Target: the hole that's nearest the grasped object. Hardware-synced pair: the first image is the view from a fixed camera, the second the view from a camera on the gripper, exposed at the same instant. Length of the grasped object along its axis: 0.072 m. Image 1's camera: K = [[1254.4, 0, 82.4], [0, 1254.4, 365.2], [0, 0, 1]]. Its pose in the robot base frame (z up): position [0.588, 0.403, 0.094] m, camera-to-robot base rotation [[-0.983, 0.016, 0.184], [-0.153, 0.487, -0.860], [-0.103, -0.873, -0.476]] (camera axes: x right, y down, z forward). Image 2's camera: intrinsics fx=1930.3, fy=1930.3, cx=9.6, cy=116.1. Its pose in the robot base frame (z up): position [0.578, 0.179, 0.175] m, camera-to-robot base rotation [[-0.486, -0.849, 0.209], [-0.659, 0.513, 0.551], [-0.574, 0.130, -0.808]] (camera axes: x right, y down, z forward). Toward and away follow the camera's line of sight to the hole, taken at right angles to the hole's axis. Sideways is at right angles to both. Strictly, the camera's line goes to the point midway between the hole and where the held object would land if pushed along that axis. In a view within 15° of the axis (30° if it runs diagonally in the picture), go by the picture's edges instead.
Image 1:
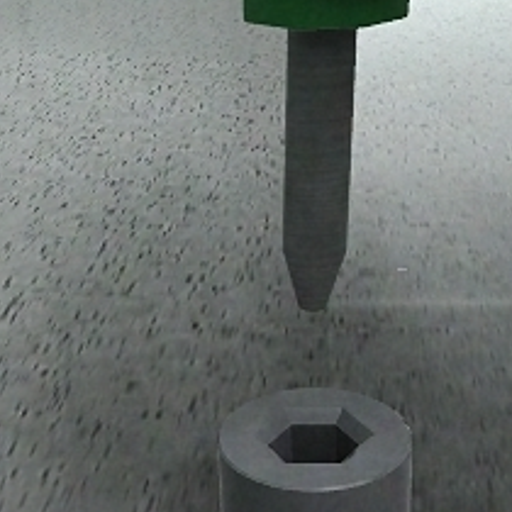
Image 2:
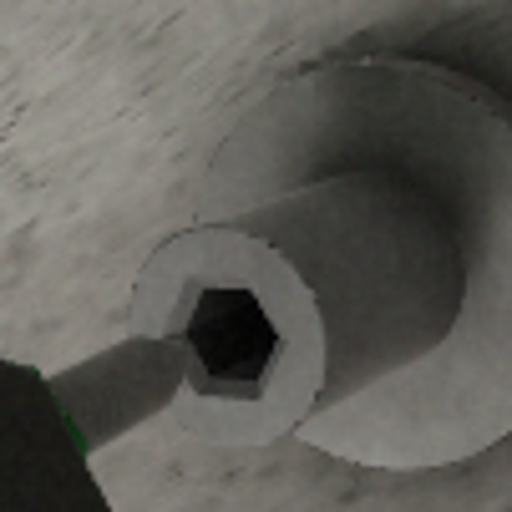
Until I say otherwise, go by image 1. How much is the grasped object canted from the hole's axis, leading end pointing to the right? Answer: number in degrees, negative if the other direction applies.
-3
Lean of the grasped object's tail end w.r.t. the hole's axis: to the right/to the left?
Right
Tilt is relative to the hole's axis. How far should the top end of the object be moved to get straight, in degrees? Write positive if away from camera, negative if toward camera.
-4°
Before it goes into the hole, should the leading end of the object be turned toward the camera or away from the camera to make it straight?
away
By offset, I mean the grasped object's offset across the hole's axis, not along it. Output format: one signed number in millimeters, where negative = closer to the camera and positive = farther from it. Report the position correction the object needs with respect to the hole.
-3.7
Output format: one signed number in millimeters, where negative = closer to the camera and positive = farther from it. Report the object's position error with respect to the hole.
3.7
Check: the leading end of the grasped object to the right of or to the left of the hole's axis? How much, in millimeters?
0.2 mm right
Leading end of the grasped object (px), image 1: [312, 307]
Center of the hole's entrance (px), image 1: [313, 434]
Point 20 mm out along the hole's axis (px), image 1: [310, 276]
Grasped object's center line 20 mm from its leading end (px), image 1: [318, 131]
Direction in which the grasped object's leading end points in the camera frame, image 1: [0.05, 0.90, 0.42]
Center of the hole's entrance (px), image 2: [223, 337]
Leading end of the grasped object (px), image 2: [176, 356]
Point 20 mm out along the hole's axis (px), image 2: [114, 387]
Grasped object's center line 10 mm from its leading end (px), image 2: [125, 384]
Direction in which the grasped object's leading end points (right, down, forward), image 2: [0.50, -0.14, 0.85]
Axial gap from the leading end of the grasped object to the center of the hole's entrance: 14.4 mm
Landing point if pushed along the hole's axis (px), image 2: [252, 321]
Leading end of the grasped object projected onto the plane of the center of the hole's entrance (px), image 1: [314, 417]
